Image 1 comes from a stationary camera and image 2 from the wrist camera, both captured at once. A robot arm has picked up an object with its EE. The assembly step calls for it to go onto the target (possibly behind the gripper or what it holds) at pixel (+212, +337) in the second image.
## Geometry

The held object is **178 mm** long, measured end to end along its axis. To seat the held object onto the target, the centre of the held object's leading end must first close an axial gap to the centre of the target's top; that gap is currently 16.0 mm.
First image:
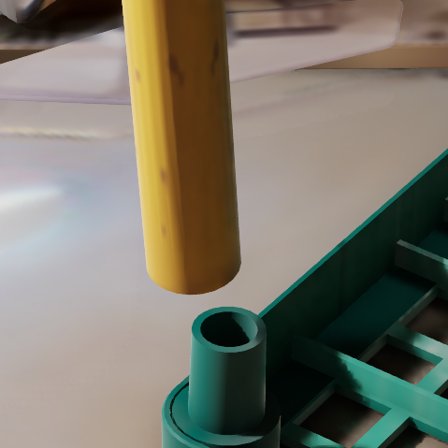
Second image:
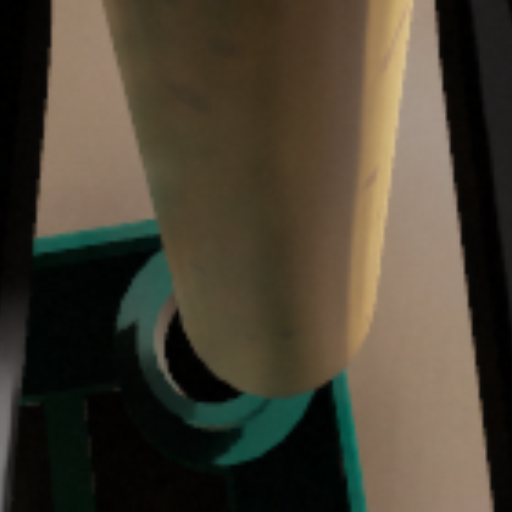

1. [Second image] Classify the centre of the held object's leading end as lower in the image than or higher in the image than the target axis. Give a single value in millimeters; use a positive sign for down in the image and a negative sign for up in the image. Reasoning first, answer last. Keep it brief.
Leading end at (275, 285), target at (212, 337)
Gap along the axis ≈ 16.0 mm
Pushed straight on, it lands at (276, 294)
Its miss has a component of 43.6 px up in the image
Scale that way ≈ 10.85 px/mm
Offset = 43.6 / 10.85 = 4.0 mm
Answer: -4.0
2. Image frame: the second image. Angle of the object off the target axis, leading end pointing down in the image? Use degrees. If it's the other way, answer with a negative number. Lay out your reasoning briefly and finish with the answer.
Leading end at (275, 285)
50 mm back along its center line: (268, 168)
If it were straight, that would be at (274, 248)
The difference has a component of 80.2 px up in the image
At about 13.74 px/mm, that's 80.2 / 13.74 = 5.8 mm
Its back end leans asin(5.8 / 50) = 7° that way, so its leading end points down in the image
Answer: +7
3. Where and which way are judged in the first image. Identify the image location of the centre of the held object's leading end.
(193, 262)
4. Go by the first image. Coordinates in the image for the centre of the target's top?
(228, 329)
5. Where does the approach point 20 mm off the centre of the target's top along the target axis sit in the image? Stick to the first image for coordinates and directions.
(231, 252)
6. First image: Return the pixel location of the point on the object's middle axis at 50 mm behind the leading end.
(179, 72)
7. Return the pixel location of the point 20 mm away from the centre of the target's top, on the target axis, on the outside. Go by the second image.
(206, 329)
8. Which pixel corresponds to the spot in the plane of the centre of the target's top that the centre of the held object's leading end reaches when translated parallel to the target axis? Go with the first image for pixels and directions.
(192, 323)
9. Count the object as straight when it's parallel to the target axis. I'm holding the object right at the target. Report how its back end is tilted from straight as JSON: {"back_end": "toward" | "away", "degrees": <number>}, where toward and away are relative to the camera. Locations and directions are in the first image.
{"back_end": "toward", "degrees": 5}
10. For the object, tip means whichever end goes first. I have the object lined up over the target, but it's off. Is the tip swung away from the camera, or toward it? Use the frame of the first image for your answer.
Away from the camera.
